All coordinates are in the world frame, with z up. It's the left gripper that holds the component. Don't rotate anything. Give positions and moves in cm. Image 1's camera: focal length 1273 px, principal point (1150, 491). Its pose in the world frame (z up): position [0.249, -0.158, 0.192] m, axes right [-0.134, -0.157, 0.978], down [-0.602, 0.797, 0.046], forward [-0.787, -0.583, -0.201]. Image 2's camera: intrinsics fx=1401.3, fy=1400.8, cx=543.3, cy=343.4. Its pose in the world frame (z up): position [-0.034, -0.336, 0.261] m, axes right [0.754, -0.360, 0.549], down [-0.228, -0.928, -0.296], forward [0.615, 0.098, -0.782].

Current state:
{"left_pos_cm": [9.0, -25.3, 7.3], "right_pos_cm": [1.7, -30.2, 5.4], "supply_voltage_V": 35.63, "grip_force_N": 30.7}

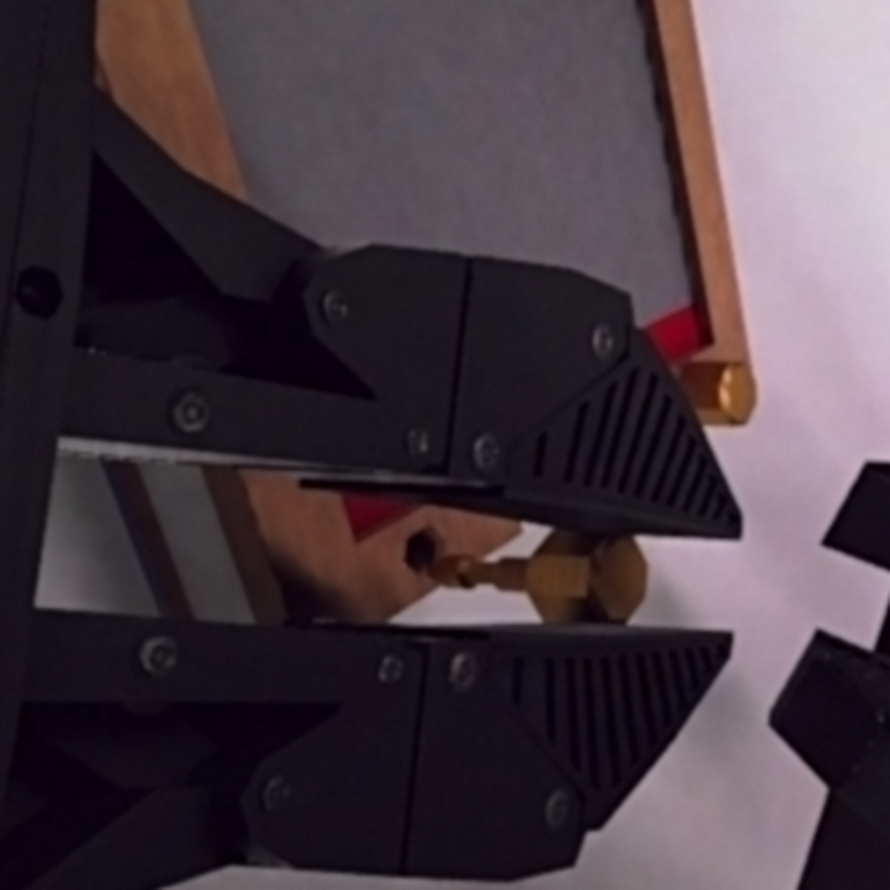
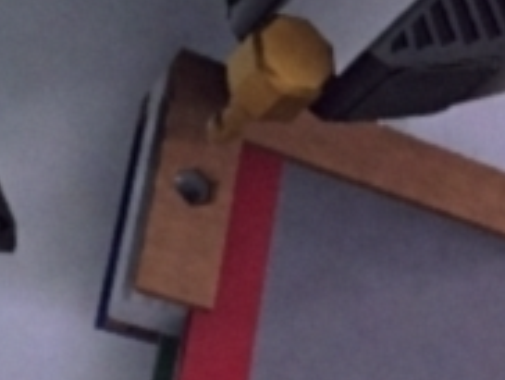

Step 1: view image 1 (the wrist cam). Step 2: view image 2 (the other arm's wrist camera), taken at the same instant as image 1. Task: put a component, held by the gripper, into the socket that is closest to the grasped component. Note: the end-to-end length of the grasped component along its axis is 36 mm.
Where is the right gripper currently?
[1.7, -30.2, 5.4]
